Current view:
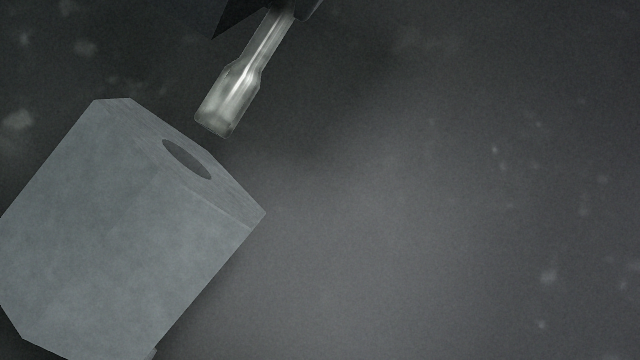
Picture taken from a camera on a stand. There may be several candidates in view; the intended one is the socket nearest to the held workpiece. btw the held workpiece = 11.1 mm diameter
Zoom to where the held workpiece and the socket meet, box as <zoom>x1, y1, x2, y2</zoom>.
<zoom>80, 0, 350, 270</zoom>
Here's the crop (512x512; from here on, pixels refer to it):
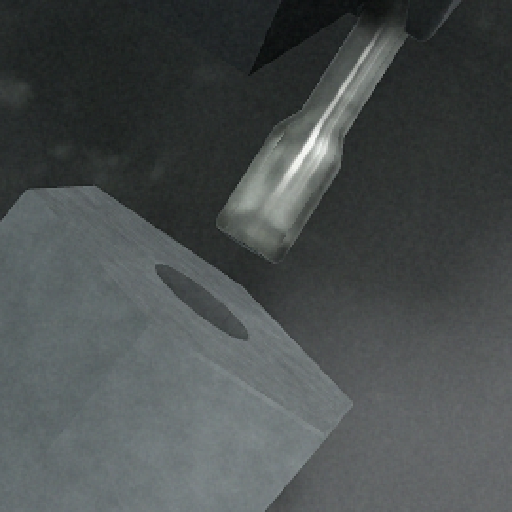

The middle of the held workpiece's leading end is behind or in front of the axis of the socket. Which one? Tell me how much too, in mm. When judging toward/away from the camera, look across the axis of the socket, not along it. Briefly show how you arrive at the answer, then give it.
Leading end at (245, 246), socket at (202, 302)
Gap along the axis ≈ 10.3 mm
Pushed straight in, it lands at (200, 301)
Its miss has a component of 0.5 px toward the viewer
Scale that way ≈ 1.41 px/mm
Offset = 0.5 / 1.41 = 0.4 mm
Final answer: In front, 0.4 mm

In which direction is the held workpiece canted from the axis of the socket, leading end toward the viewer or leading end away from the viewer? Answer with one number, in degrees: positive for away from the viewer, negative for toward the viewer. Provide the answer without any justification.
-12

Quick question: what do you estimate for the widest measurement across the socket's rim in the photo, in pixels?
120 px

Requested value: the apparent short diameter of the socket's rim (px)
24 px

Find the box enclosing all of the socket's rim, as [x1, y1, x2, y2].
[155, 263, 249, 340]

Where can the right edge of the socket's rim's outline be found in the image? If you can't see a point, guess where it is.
(249, 339)

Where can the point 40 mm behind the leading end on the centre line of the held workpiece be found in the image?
(391, 13)

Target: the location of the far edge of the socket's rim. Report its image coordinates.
(210, 293)

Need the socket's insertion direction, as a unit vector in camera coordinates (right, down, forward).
[-0.64, 0.76, 0.12]

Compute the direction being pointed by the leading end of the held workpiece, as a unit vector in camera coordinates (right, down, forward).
[-0.52, 0.85, -0.06]

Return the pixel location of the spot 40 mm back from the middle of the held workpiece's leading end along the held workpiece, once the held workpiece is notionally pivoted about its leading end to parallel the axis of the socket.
(423, 29)

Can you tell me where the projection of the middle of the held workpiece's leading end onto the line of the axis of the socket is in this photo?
(247, 247)
